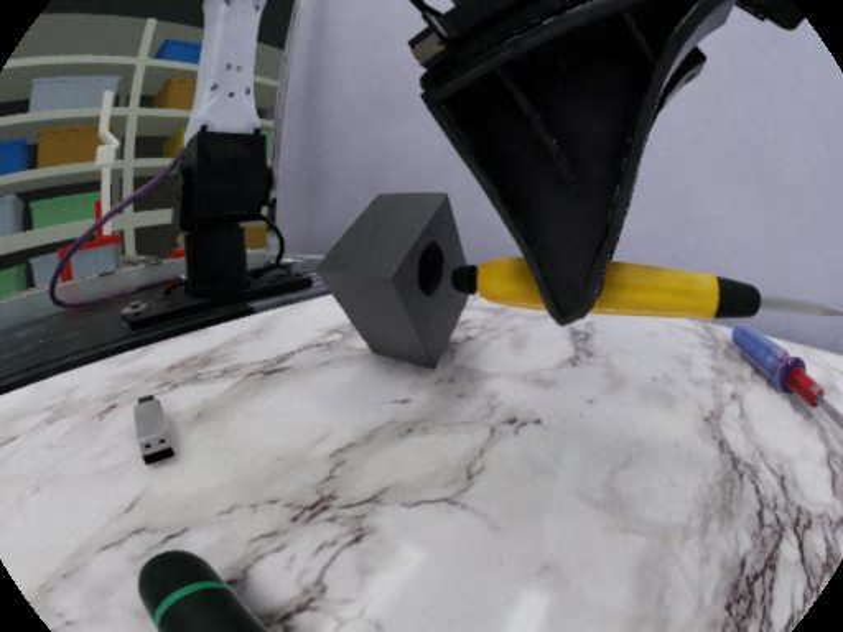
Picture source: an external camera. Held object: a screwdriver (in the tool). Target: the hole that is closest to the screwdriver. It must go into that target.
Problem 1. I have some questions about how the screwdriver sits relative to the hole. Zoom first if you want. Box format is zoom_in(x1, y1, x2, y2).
zoom_in(380, 210, 570, 400)
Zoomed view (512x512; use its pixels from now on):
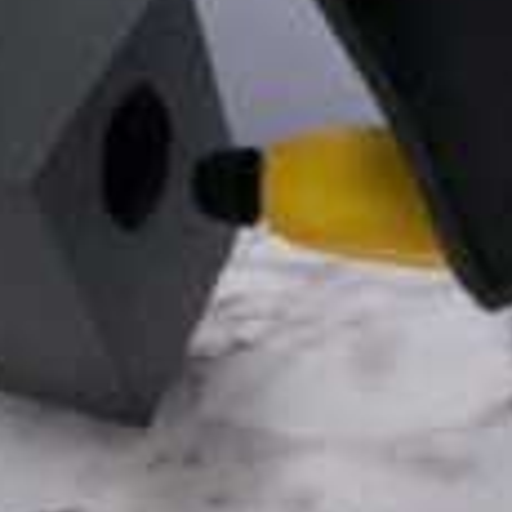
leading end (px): (200, 185)
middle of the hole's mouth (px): (138, 158)
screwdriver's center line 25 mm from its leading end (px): (356, 192)
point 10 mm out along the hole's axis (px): (196, 165)
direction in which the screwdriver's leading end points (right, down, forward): [-0.86, -0.08, 0.51]
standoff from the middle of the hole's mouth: 10.6 mm
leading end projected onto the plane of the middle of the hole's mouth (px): (139, 177)
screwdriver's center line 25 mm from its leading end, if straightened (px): (356, 207)
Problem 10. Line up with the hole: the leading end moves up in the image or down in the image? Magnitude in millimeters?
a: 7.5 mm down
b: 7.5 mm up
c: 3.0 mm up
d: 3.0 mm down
c
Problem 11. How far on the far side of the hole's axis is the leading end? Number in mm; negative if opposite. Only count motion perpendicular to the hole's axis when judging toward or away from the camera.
1.0
